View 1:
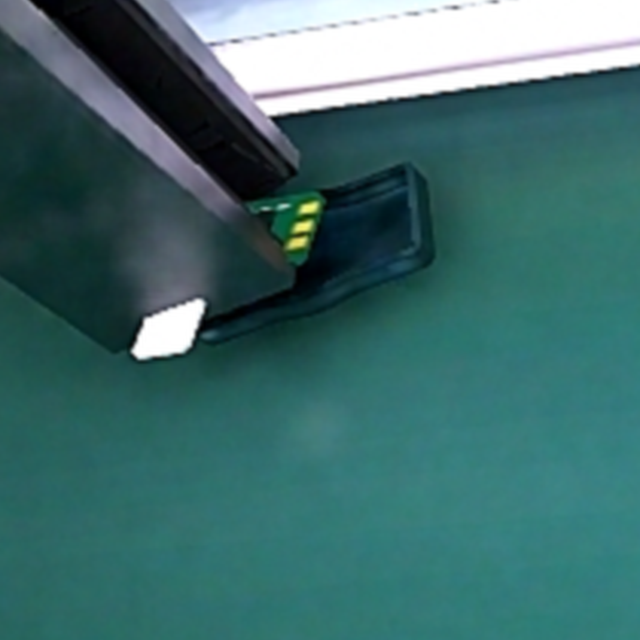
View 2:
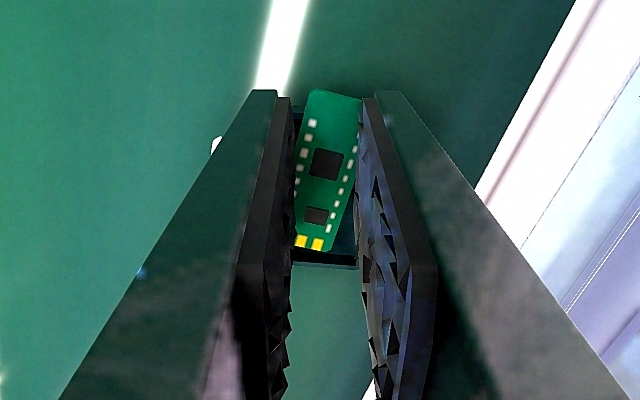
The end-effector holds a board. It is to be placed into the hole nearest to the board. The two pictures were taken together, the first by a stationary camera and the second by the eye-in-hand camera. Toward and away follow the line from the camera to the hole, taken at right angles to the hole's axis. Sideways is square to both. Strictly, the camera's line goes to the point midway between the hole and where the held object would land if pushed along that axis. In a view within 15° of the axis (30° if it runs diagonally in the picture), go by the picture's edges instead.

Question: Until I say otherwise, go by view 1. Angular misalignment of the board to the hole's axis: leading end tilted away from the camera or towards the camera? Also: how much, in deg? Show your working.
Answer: Leading end at x=218, y=245
10 mm back along its center line: x=170, y=199
If it were straight, that would be at x=169, y=208
The difference has a component of 5.7 px away from the camera
At about 5.6 px/mm, that's 5.7 / 5.6 = 1.0 mm
Its tail end leans asin(1.0 / 10) = 6° that way, so its leading end points towards the camera
Answer: Towards, 6°
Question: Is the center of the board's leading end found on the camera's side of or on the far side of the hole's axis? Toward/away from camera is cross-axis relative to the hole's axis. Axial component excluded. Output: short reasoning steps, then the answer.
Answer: View 1: leading end at x=218, y=245, hole at x=302, y=246
View 2: leading end at x=321, y=175, hole at x=325, y=198
Let g be the gap along the axis, d the offset away from view 1's camera, and s the offset downward in view 1
s ≈ 6.6 mm
In view 1 it looks 7.7 mm out along the axis: 0.7 g + 0.71 d - 0.02 s = 7.7
In view 2 it looks -3.5 mm out along the axis: 0.5 g - 0.63 d - 0.59 s = -3.5
Solving: g = 6.6 mm, d = 4.6 mm
Answer: Far side
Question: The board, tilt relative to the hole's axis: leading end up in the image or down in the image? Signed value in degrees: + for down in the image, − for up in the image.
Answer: 5
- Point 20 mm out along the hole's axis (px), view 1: x=212, y=170
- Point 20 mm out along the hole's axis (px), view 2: x=311, y=262
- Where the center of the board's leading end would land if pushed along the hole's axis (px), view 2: x=325, y=159
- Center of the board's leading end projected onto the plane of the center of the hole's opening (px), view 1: x=247, y=268
